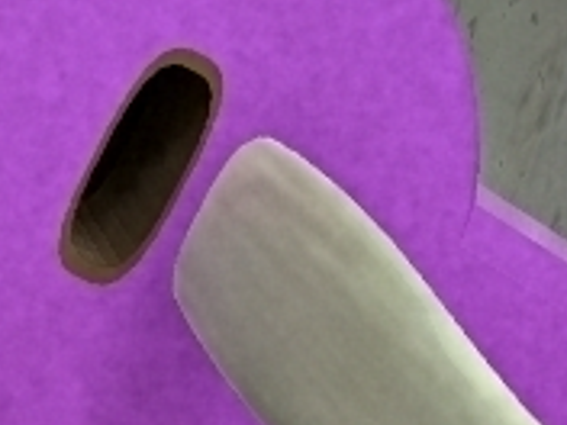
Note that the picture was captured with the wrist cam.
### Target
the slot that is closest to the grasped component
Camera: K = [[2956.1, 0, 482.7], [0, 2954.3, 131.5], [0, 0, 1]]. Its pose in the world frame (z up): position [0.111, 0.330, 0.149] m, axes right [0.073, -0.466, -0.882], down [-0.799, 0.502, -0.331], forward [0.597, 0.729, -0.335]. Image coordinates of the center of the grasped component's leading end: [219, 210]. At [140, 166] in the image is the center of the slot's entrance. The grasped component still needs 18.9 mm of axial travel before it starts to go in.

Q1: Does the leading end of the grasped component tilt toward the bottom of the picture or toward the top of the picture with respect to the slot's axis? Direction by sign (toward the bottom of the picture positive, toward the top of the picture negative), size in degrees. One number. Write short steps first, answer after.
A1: Leading end at [219, 210]
30 mm back along its center line: [303, 308]
If it were straight, that would be at [285, 292]
The difference has a component of 18.2 px toward the bottom of the picture
At about 10.92 px/mm, that's 18.2 / 10.92 = 1.7 mm
Its tail end leans asin(1.7 / 30) = 3° that way, so its leading end points toward the top of the picture
Final answer: -3
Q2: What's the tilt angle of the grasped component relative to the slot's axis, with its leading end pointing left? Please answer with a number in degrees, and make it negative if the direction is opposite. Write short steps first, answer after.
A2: Leading end at [219, 210]
30 mm back along its center line: [303, 308]
If it were straight, that would be at [285, 292]
The difference has a component of 18.1 px right
At about 11.16 px/mm, that's 18.1 / 11.16 = 1.6 mm
Its tail end leans asin(1.6 / 30) = 3° that way, so its leading end points left
Final answer: 3
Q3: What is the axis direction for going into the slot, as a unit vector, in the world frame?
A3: [0.71, 0.70, 0.00]
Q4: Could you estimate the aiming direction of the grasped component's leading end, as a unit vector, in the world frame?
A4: [0.73, 0.68, 0.07]
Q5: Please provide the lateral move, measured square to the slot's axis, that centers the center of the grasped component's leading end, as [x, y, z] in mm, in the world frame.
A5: [-1.1, 1.2, 4.3]
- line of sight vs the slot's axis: 16 degrees
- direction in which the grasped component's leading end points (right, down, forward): [-0.33, -0.27, 0.91]
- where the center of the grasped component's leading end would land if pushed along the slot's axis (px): [184, 165]
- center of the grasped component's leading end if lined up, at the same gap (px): [173, 211]
